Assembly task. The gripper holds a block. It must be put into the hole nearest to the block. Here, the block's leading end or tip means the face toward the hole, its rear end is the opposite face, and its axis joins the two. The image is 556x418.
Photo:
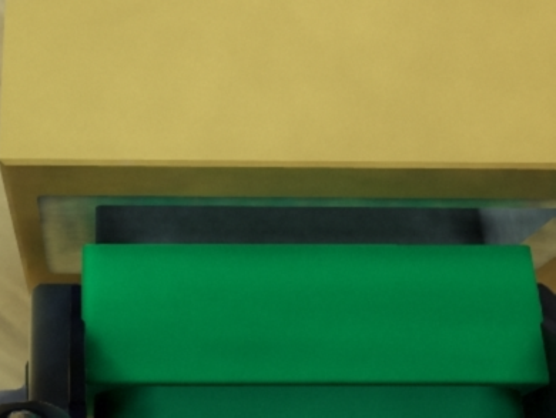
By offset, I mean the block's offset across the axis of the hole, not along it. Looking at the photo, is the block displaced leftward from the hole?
Yes

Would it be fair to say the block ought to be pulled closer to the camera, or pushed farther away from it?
pulled

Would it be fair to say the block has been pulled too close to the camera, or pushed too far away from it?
pushed

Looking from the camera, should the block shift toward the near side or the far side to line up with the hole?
Near side
